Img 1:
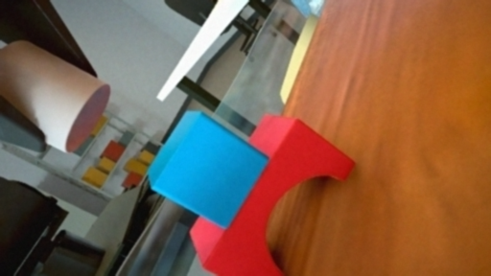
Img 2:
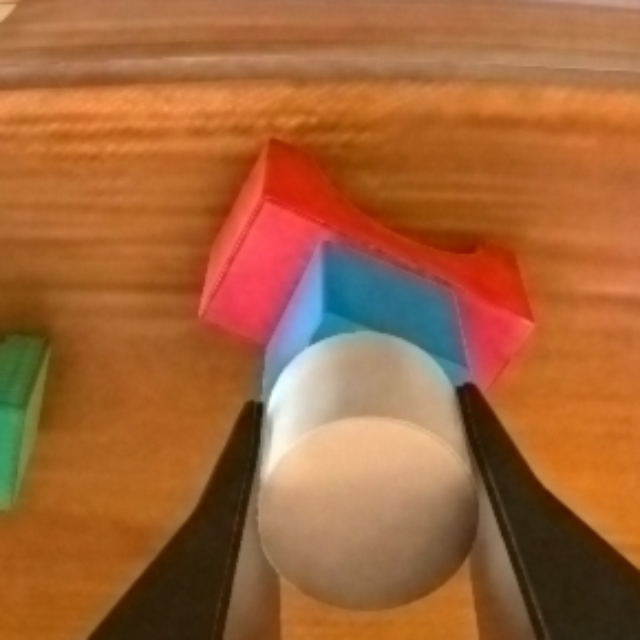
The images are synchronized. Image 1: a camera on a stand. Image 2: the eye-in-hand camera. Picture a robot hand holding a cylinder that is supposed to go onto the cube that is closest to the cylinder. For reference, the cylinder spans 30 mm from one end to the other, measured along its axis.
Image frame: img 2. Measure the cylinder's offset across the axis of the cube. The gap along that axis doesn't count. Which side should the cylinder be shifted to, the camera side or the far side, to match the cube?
The far side, 16 mm.
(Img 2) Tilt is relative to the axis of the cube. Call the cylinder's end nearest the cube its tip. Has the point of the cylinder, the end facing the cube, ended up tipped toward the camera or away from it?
Away from it
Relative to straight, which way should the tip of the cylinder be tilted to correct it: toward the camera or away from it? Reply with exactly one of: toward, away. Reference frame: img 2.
toward
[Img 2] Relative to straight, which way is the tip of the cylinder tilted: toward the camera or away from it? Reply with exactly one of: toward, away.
away
